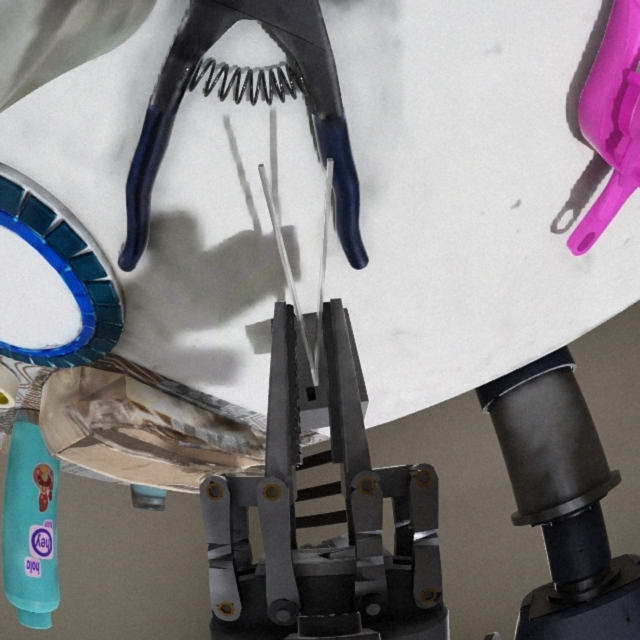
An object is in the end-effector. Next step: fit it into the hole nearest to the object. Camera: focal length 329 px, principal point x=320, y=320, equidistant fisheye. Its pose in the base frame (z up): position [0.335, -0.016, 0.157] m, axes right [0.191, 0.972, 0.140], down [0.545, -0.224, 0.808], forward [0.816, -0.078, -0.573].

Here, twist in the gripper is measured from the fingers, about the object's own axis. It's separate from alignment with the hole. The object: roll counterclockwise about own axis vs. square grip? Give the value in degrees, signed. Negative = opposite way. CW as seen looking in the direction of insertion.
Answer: 1

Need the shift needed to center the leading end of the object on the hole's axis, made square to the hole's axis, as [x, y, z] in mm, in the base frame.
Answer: [-0.6, -4.0, 6.1]

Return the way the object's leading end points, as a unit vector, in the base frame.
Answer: [0.99, -0.16, 0.01]

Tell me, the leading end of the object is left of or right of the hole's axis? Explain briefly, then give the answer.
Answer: Leading end at x=315, y=381, hole at x=310, y=393
Gap along the axis ≈ 3.3 mm
Pushed straight in, it lands at x=316, y=383
Its miss has a component of 6.9 px right
Scale that way ≈ 1.67 px/mm
Offset = 6.9 / 1.67 = 4.1 mm
Answer: right

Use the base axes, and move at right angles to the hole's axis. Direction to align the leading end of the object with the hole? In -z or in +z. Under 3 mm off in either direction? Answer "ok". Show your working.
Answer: Move right ≈ -4.1 mm, along [0.15, 0.99, -0.01]
Move away from the camera ≈ -6.1 mm, along [0.00, -0.01, -1.00]
z: -4.1 × -0.01 + -6.1 × -1.0 = 6.1 mm
Answer: +z

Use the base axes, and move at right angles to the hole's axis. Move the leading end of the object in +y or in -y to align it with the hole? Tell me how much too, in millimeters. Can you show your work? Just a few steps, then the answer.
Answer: Move right ≈ -4.1 mm, along [0.15, 0.99, -0.01]
Move away from the camera ≈ -6.1 mm, along [0.00, -0.01, -1.00]
y: -4.1 × 0.99 + -6.1 × -0.01 = -4.0 mm
Answer: -y, 4.0 mm

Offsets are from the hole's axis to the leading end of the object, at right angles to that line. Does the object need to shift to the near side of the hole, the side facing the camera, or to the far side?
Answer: near

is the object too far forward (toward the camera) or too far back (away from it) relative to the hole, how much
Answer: too far back, 6.1 mm

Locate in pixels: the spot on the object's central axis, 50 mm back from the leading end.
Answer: x=311, y=335

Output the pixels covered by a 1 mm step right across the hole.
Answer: 1.7

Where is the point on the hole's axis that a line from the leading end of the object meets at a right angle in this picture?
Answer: x=310, y=391

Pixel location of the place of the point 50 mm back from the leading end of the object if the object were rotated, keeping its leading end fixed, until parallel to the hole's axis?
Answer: x=309, y=336
